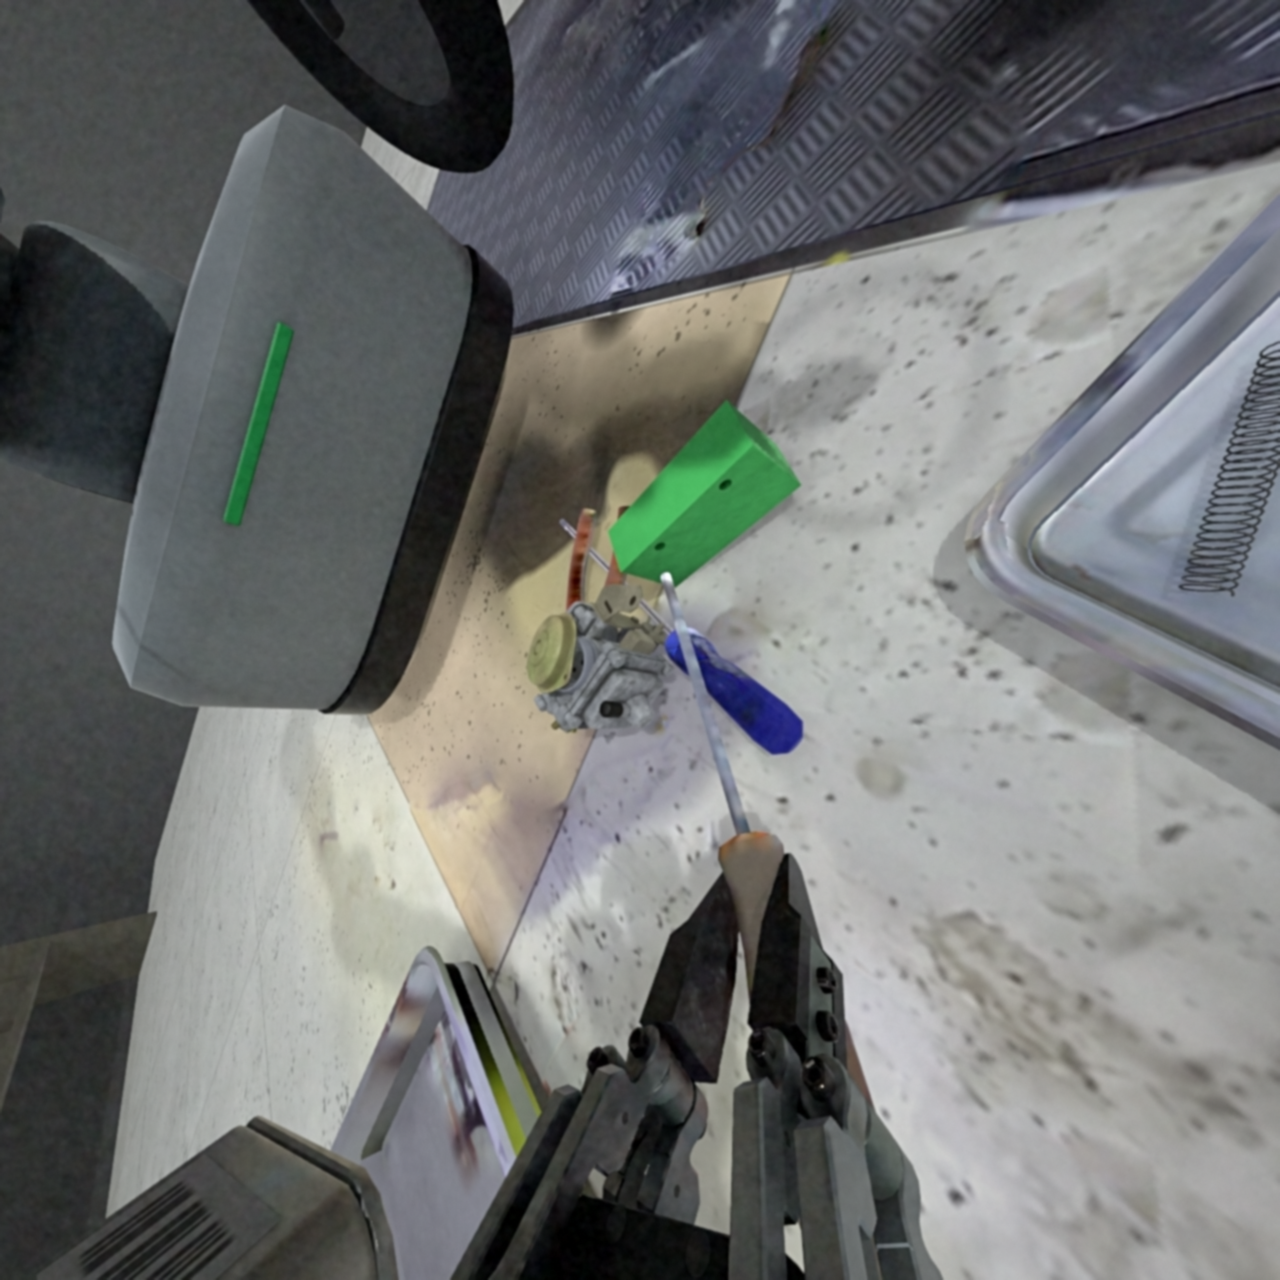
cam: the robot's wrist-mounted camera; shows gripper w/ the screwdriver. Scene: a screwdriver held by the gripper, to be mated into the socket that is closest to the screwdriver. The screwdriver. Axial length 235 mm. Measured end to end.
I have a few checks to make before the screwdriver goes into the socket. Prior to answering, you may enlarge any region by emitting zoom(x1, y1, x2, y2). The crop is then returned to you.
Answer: zoom(600, 520, 730, 650)
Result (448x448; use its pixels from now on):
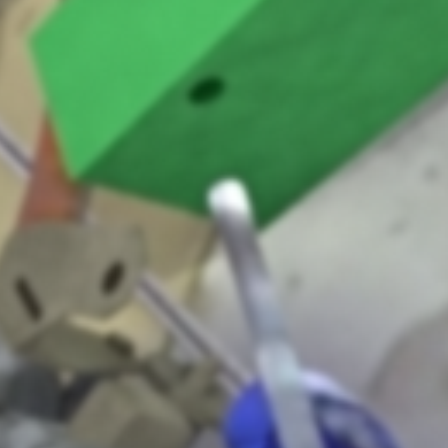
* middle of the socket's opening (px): (206,90)
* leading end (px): (225,190)
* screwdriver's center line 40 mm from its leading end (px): (280,390)
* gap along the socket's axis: 26 mm
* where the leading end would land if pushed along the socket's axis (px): (180,69)

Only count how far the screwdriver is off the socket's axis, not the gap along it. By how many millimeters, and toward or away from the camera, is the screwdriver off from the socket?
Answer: 8 mm toward the camera.

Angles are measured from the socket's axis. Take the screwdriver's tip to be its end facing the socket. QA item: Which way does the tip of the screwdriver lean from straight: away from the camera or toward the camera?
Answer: The tip leans 9° away from the camera.

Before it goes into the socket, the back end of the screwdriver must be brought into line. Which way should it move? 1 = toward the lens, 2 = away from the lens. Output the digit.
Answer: 2

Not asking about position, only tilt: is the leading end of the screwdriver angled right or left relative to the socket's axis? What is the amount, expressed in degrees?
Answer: right, 4°

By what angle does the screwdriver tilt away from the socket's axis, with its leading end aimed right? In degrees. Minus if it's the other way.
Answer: 4

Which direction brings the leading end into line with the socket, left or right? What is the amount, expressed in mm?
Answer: right, 3 mm

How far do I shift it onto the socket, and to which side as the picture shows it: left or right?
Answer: 3 mm to the right
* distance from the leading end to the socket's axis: 9 mm
